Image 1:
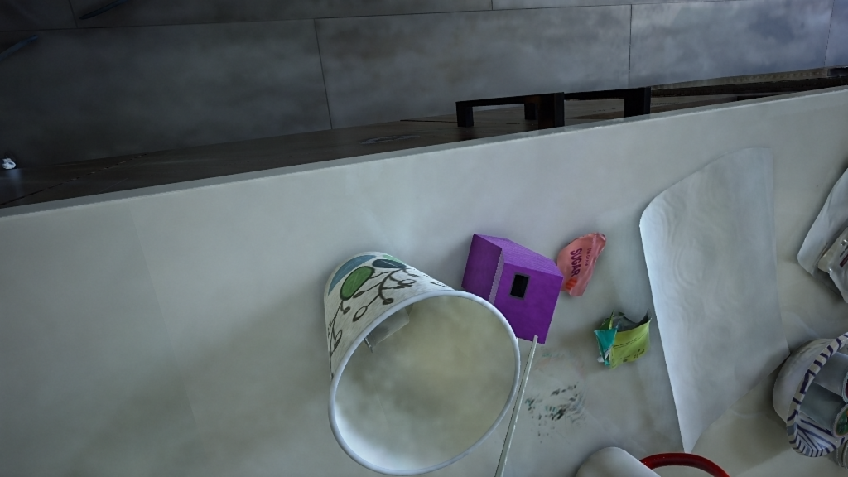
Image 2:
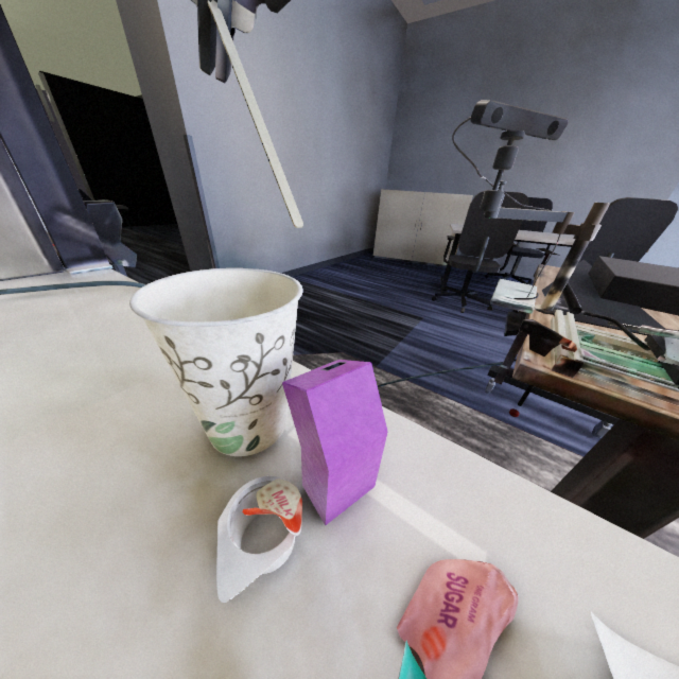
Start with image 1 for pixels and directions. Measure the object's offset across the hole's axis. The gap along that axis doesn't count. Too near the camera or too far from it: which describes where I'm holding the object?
Too near the camera.

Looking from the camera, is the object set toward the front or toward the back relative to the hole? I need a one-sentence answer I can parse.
It is set toward the front.

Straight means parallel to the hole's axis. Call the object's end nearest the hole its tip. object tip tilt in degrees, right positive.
10

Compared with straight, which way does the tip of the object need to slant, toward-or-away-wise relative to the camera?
Toward the camera

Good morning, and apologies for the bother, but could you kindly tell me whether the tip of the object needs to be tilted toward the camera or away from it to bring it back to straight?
Toward
